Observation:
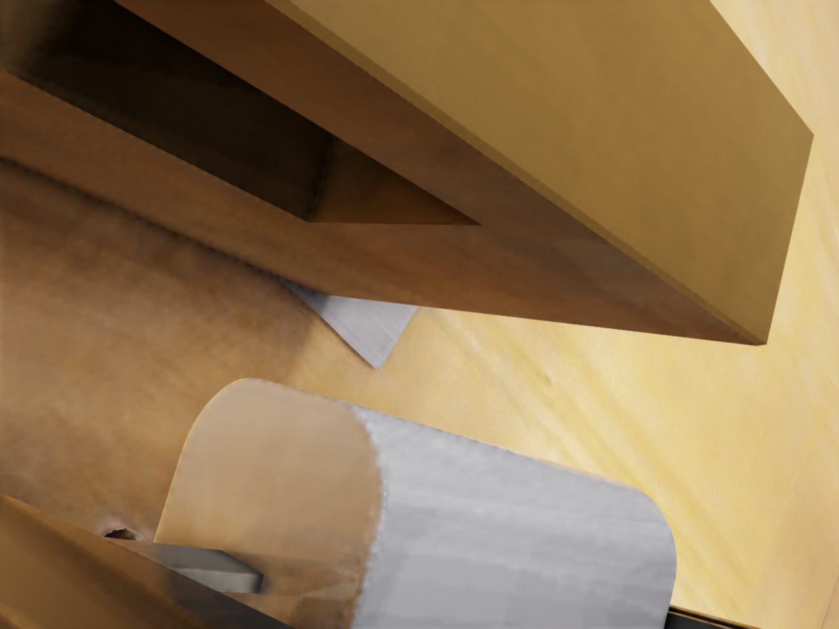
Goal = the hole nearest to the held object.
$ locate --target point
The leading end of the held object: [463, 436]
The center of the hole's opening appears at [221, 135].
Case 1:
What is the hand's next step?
Shift the held object 29.3 mm to the left and 5.5 mm nearer to the camera. Then push it straight in.
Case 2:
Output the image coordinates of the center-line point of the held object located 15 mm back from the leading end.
[421, 593]
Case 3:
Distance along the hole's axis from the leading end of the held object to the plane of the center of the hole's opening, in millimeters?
19.4 mm
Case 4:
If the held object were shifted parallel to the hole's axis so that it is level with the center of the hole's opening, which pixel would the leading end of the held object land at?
[516, 246]
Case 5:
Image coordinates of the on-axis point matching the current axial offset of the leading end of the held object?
[151, 342]
